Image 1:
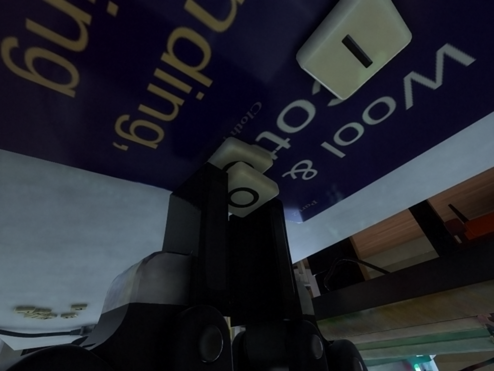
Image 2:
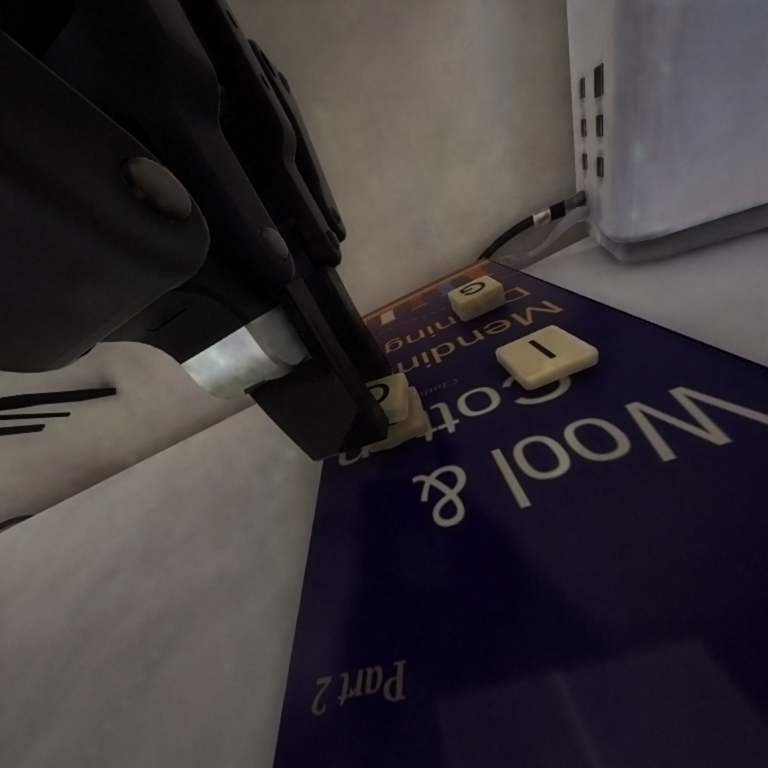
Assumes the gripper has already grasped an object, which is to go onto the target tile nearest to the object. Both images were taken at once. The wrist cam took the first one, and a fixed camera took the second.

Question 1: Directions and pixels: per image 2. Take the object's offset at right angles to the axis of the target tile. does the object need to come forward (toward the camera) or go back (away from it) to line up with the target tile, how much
back, 1.3 mm
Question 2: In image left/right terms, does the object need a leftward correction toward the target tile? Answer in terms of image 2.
No
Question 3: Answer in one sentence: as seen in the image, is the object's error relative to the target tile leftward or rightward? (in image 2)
Its error is leftward.
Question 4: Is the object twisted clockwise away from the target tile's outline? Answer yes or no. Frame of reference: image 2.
Yes
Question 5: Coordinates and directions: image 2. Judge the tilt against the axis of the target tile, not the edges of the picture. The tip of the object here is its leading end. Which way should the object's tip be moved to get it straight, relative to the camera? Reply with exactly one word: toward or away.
away
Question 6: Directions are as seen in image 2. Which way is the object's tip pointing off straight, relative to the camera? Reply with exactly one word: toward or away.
toward
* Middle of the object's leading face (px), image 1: x=240, y=188
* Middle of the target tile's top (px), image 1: x=237, y=171
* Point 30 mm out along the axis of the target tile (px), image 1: x=252, y=256
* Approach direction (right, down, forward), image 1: [-0.16, -0.81, 0.56]
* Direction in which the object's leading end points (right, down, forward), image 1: [-0.13, -0.75, 0.64]
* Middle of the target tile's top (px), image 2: x=390, y=412
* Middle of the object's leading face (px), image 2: x=378, y=406
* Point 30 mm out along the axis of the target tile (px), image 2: x=342, y=332
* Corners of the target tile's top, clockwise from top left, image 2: x=363, y=404, x=414, y=383, x=425, y=421, x=363, y=445
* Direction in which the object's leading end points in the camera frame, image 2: [0.37, 0.80, 0.46]
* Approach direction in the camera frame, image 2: [0.42, 0.74, 0.52]
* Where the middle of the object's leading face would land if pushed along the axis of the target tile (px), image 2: x=385, y=418
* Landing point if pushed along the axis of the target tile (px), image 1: x=238, y=176
